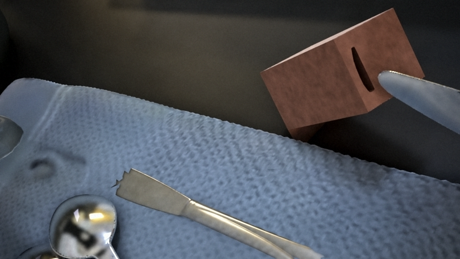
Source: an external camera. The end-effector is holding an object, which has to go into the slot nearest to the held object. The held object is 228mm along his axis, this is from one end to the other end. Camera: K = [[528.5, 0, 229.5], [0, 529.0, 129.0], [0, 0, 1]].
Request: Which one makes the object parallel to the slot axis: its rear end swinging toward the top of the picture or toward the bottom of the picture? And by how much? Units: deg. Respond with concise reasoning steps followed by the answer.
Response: Leading end at (378, 76)
20 mm back along its center line: (420, 96)
If it were straight, that would be at (417, 64)
The difference has a component of 31.1 px toward the bottom of the picture
At about 2.99 px/mm, that's 31.1 / 2.99 = 10.4 mm
Its rear end leans asin(10.4 / 20) = 31° that way, so its leading end points toward the top of the picture
So: Up, 31°
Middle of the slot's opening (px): (361, 70)
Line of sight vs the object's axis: 50°
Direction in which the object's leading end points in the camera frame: [-0.49, -0.40, 0.77]
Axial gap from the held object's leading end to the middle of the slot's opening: 7.5 mm
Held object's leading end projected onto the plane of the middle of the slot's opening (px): (365, 80)
